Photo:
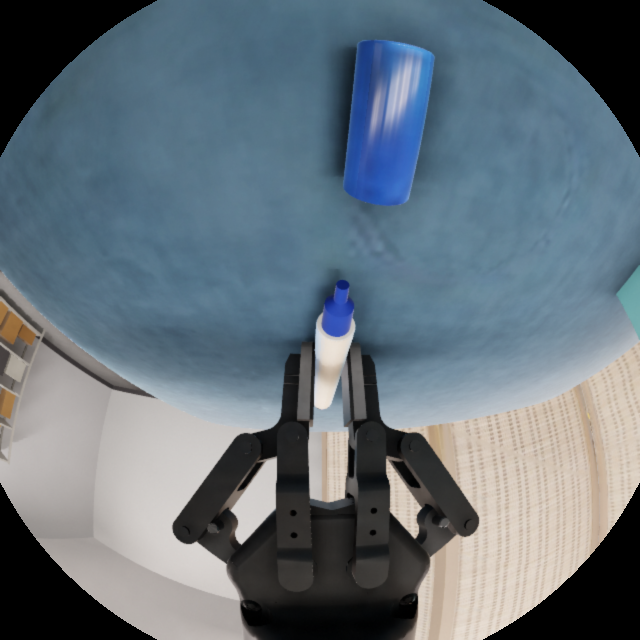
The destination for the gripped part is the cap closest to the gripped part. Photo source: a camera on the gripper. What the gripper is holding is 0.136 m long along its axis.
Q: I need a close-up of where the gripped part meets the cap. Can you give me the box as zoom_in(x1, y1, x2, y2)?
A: zoom_in(200, 150, 420, 370)
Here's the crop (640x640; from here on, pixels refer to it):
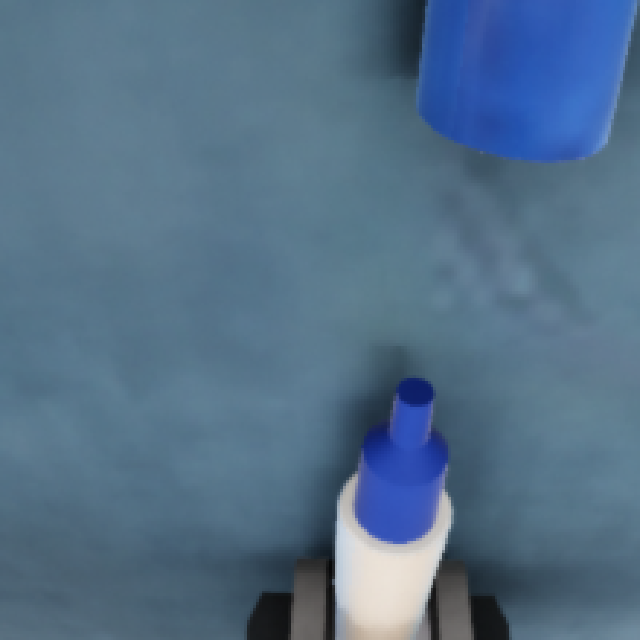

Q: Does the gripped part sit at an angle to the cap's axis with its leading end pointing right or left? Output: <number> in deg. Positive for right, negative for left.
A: +1
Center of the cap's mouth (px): x=512, y=115
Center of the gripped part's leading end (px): x=415, y=392
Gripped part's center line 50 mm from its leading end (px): x=379, y=599
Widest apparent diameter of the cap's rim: 181 px
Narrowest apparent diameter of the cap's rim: 72 px
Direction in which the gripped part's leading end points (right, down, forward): [0.04, -0.55, -0.83]
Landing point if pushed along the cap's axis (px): x=451, y=105
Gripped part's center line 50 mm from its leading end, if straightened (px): x=385, y=601
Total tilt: 1°
